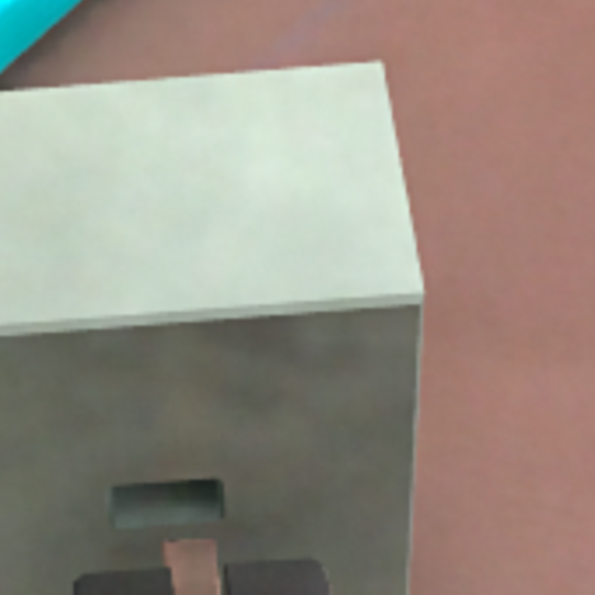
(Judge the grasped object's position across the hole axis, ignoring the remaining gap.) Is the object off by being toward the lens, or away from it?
Away from the lens, 4 mm.

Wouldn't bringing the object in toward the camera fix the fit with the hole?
Yes

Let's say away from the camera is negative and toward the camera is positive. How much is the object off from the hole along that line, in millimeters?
-4 mm

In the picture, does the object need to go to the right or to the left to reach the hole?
It needs to go to the left.

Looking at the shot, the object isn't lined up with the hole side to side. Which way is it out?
Right

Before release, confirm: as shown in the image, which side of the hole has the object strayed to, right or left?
Right
